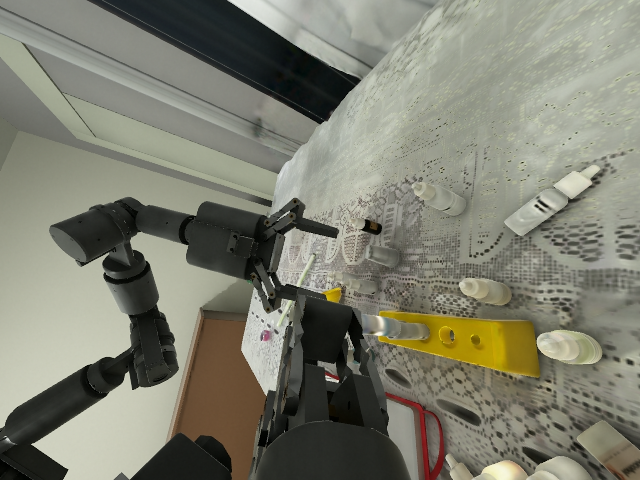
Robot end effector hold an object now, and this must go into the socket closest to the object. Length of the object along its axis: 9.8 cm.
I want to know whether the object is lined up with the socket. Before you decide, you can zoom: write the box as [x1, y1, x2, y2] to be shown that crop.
[370, 250, 500, 380]
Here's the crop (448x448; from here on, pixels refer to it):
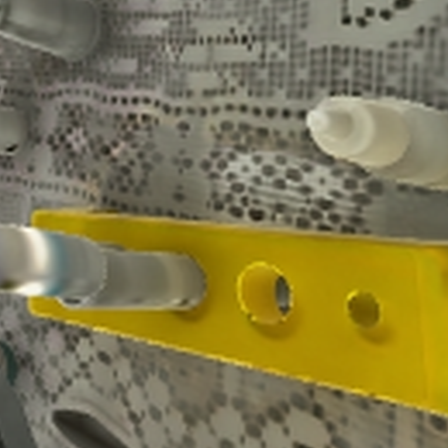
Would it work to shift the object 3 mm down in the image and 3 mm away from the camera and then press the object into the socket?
Not yet. That move goes the wrong way. Swing the object's tail end 9° toward the camera, pivoting on its leading end. Shift the object 3 mm down in the image and 3 mm toward the camera. Then slide it straight in.
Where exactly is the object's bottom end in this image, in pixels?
[93, 268]
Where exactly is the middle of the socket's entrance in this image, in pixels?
[263, 293]
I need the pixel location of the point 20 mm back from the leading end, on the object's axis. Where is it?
[27, 260]
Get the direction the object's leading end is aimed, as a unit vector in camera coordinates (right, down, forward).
[0.93, 0.21, 0.31]
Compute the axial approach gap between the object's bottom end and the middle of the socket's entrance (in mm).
66 mm
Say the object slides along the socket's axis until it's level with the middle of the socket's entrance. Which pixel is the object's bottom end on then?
[253, 282]
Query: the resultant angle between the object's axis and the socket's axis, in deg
9°
